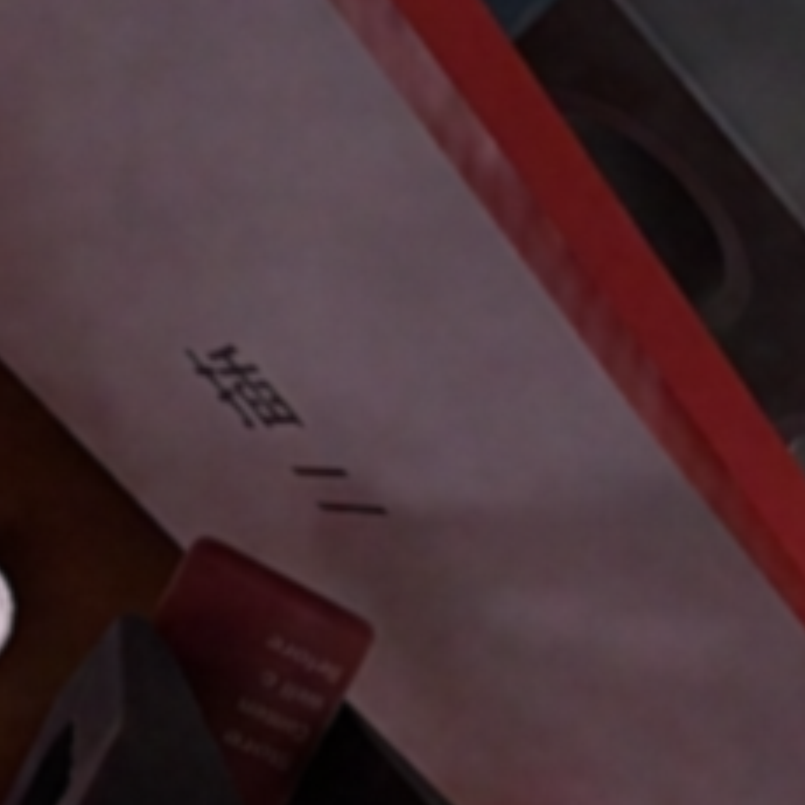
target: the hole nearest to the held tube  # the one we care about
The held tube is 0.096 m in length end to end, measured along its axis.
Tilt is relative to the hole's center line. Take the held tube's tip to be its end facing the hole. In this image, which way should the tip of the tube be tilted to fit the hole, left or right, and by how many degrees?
Right, 14 degrees

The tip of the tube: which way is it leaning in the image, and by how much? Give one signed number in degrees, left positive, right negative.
14°

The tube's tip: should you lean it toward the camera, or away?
away
